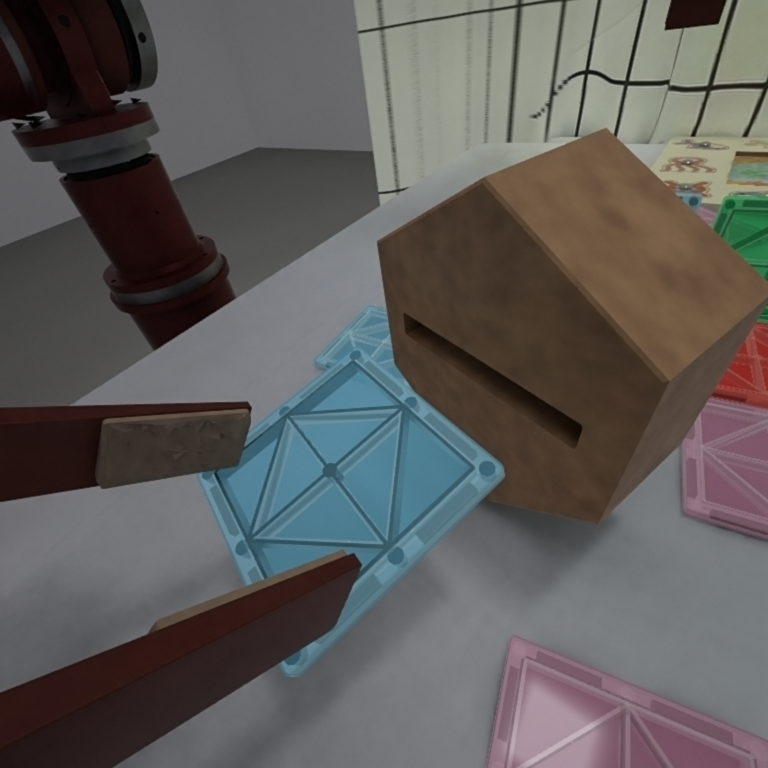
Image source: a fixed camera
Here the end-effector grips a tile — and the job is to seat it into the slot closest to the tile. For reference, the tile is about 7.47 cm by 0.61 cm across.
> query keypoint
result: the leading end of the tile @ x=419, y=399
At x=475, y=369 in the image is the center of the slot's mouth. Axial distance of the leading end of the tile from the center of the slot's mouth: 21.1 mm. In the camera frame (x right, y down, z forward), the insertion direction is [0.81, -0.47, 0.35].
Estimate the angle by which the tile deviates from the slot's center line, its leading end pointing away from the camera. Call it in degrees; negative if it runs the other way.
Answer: -10
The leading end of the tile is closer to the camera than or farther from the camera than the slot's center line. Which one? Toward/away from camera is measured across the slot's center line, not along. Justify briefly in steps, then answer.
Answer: Leading end at x=419, y=399, slot at x=475, y=369
Gap along the axis ≈ 21.1 mm
Pushed straight in, it lands at x=466, y=370
Its miss has a component of 7.7 px farther from the camera
Scale that way ≈ 1.56 px/mm
Offset = 7.7 / 1.56 = 4.9 mm
So: Farther
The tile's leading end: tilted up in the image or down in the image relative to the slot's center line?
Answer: Up
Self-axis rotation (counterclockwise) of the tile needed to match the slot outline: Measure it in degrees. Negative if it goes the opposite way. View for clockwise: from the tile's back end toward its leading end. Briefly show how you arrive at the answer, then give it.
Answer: Across its leading end, its midline runs from x=360, y=349 to x=505, y=469
Matched to the slot, that would run from x=360, y=350 to x=504, y=468
So it's rolled about 1° clockwise
So: +1
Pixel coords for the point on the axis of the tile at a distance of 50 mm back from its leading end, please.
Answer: x=301, y=501
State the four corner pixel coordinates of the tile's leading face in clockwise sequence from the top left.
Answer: x=357, y=344, x=504, y=465, x=505, y=474, x=362, y=354
